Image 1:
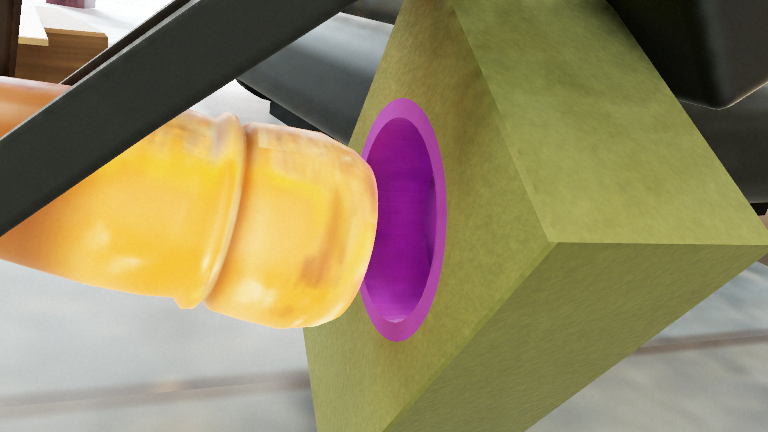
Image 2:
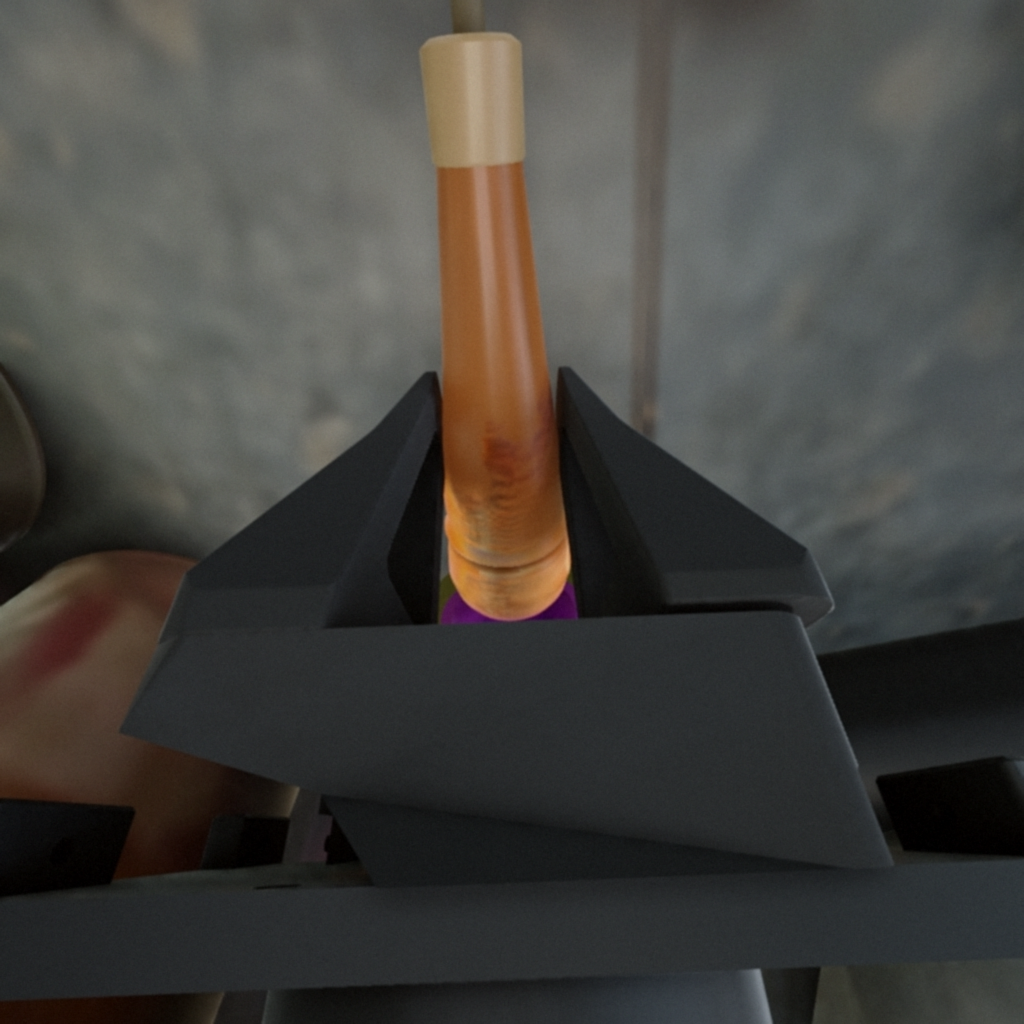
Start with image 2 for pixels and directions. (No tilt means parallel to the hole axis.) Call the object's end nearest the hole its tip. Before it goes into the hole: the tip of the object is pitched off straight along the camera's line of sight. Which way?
Away from the lens
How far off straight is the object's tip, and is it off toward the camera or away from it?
11.2°, away from the camera
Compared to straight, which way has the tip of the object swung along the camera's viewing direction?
Away from the camera
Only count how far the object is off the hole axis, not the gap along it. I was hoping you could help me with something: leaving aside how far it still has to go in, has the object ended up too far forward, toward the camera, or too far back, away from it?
back
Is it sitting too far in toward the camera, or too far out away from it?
Too far out away from it
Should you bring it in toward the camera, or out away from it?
In toward the camera
